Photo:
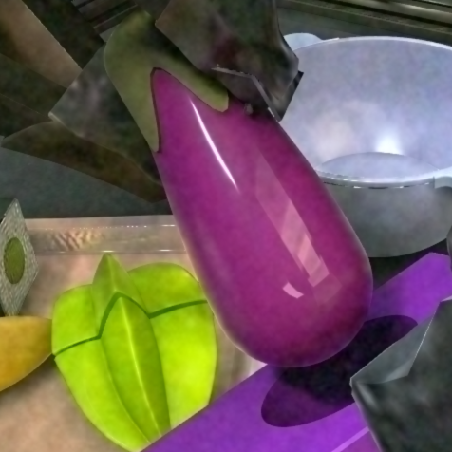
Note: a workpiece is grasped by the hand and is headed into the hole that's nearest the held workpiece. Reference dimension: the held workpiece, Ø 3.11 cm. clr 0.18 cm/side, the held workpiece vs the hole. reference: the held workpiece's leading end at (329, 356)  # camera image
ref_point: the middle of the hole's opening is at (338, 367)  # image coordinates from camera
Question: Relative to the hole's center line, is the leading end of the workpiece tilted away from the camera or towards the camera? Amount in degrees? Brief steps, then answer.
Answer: If it were straight, the workpiece would be seen about 69° from end-on
It's seen about 82° from end-on
Its back end leans 82 - 69 = 13° away from the camera, so its leading end points towards the camera
Final answer: towards, 13°

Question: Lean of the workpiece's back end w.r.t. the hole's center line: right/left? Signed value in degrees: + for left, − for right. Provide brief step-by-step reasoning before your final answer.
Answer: Leading end at (329, 356)
50 mm back along its center line: (205, 126)
If it were straight, that would be at (190, 130)
The difference has a component of 15.5 px right
At about 5.45 px/mm, that's 15.5 / 5.45 = 2.8 mm
Its back end leans asin(2.8 / 50) = 3° that way, so its leading end points left
Final answer: -3

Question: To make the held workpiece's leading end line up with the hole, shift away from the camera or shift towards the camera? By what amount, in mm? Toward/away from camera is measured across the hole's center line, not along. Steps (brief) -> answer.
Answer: Leading end at (329, 356), hole at (338, 367)
Gap along the axis ≈ 2.7 mm
Pushed straight in, it lands at (336, 368)
Its miss has a component of 0.7 px away from the camera
Scale that way ≈ 1.94 px/mm
Offset = 0.7 / 1.94 = 0.4 mm
Final answer: towards, 0.4 mm
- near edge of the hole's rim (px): (358, 399)
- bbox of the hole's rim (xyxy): [261, 315, 419, 426]
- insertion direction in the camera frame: [0.50, 0.83, 0.23]
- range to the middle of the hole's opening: 15.8 cm
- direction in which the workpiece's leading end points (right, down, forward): [0.47, 0.88, 0.02]
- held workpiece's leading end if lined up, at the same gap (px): (331, 356)
